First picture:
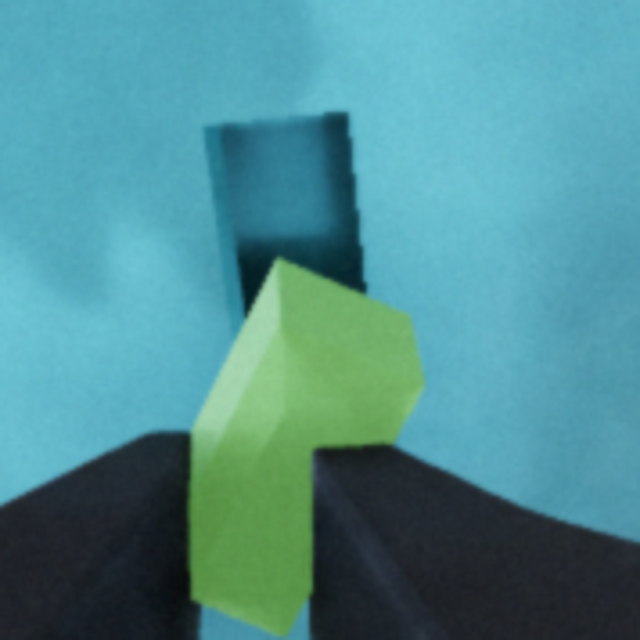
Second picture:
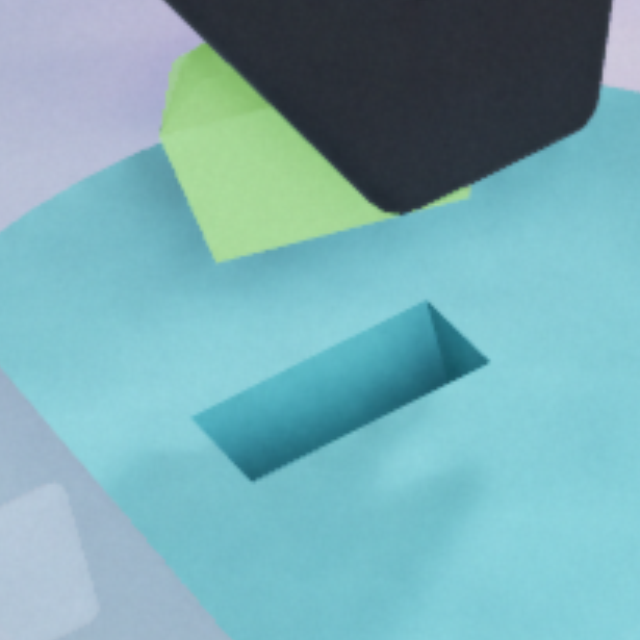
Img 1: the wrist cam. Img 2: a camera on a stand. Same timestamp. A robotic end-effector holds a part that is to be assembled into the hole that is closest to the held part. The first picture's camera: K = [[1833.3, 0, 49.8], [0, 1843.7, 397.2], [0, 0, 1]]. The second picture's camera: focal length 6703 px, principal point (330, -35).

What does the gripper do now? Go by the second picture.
Swing the part's tail end 7 degrees right and 3 degrees closer to the camera, pivoting on its leading end. Turn it 32 degrees counterclockwise, as seen from its tail end. Shift the part 4 mm left and 1 mm closer to the camera. Then slide it straight in.
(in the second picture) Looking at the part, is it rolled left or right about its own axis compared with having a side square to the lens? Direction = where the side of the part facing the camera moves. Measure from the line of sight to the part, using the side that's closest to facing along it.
left
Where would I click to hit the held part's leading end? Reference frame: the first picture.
(279, 410)
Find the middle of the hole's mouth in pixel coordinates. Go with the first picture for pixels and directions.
(289, 247)
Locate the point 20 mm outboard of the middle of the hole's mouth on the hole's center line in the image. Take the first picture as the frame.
(266, 413)
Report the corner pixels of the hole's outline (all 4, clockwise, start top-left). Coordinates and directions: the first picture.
(202, 126), (348, 111), (372, 363), (236, 372)
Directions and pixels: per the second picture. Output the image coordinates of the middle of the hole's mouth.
(340, 390)
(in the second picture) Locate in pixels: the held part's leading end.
(347, 192)
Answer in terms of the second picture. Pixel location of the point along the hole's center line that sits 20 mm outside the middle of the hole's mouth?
(266, 126)
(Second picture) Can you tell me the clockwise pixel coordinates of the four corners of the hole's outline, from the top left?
(190, 417), (426, 299), (491, 362), (252, 482)
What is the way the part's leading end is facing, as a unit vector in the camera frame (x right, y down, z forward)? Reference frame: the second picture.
[0.34, 0.80, 0.49]
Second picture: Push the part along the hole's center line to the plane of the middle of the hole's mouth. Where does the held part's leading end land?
(394, 364)
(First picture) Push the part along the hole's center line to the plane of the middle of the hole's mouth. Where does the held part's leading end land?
(293, 302)
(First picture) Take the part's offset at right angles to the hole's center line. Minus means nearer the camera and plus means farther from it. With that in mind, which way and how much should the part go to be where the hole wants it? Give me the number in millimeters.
-4 mm
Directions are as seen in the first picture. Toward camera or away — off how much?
4 mm away from the camera.
